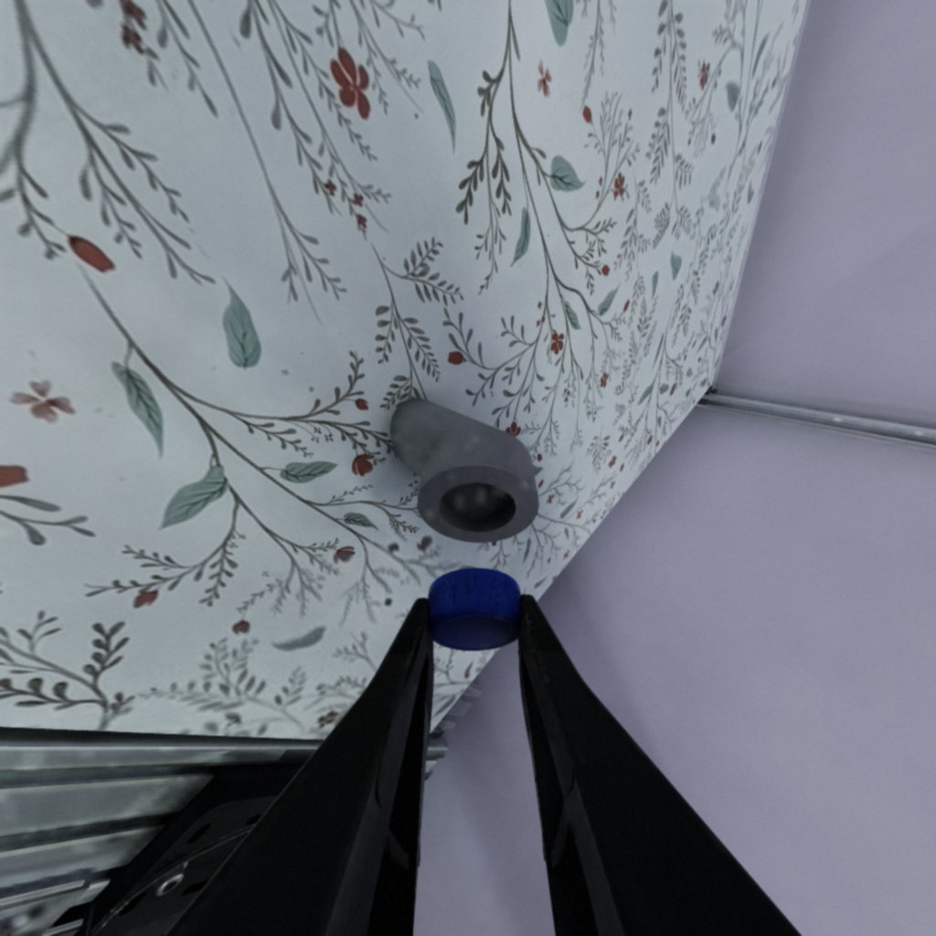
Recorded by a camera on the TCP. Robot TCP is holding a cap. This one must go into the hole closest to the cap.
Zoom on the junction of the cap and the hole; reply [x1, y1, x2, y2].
[350, 410, 580, 640]
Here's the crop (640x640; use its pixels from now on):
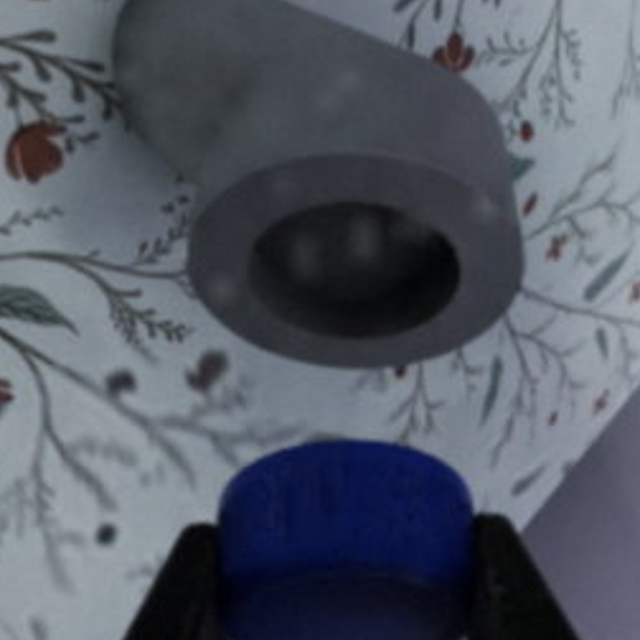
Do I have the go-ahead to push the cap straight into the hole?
Not yet. Tilt the cap's rear end 3.6° to the left and 4.5° away from the viewer, pivoting on its leading end. Then guide it straight in.
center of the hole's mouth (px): (352, 276)
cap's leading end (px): (345, 510)
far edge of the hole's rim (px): (350, 338)
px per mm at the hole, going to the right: 6.7
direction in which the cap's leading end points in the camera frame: [-0.01, -0.63, 0.78]
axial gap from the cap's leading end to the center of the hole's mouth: 34.9 mm
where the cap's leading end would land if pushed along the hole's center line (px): (352, 278)
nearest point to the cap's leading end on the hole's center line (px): (344, 508)
